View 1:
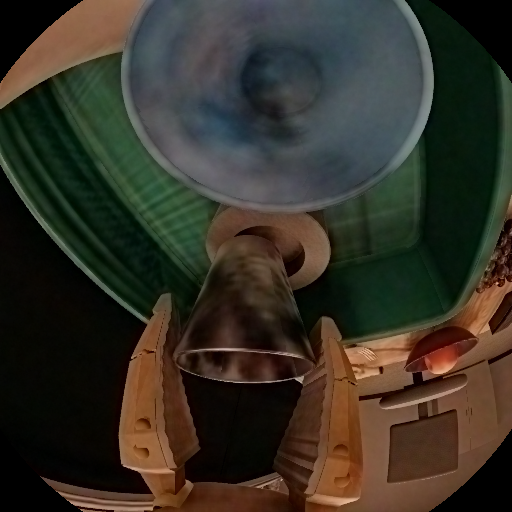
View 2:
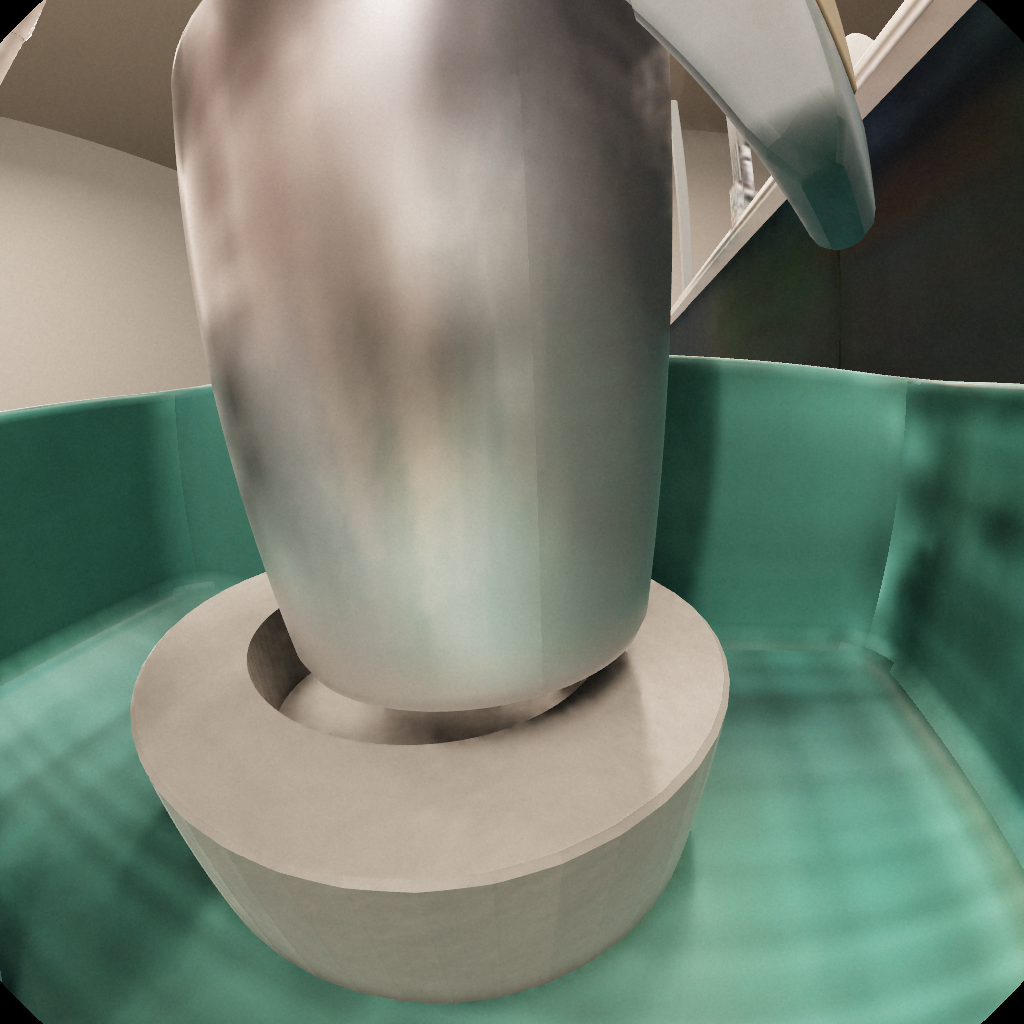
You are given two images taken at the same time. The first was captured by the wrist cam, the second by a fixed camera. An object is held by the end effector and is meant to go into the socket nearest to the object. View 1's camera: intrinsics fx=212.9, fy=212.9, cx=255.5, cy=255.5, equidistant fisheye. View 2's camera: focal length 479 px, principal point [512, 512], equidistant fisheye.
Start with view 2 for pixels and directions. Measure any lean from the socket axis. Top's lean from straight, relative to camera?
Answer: 6° away from the camera.

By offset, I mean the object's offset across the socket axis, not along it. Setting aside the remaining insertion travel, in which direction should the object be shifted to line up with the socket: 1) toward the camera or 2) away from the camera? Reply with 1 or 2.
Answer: 2

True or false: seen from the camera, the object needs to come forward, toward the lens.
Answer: False

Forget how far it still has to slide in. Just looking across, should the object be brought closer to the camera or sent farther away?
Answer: farther away

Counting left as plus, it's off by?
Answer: -6.9 mm

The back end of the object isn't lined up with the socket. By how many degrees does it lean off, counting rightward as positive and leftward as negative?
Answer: -4°
